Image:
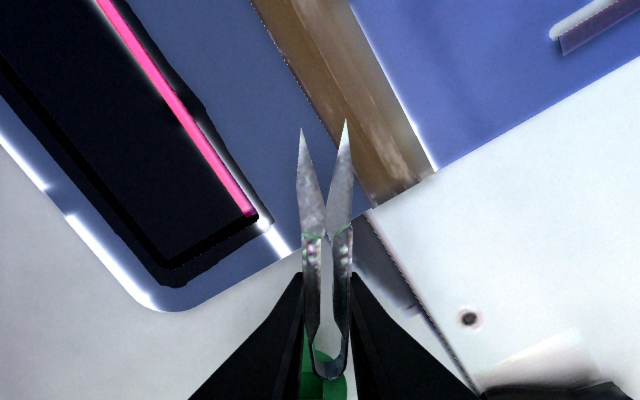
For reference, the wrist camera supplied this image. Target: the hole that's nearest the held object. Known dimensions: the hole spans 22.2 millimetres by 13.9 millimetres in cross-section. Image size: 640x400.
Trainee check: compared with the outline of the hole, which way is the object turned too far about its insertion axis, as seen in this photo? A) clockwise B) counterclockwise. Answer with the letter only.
B
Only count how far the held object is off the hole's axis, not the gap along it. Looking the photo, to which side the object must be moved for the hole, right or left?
Left
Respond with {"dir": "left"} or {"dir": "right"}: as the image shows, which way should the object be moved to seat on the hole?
{"dir": "left"}
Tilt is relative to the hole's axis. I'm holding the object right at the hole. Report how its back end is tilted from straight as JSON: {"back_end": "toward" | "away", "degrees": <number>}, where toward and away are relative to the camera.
{"back_end": "toward", "degrees": 5}
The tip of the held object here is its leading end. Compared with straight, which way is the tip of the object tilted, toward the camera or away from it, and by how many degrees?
Away from the camera, 5°
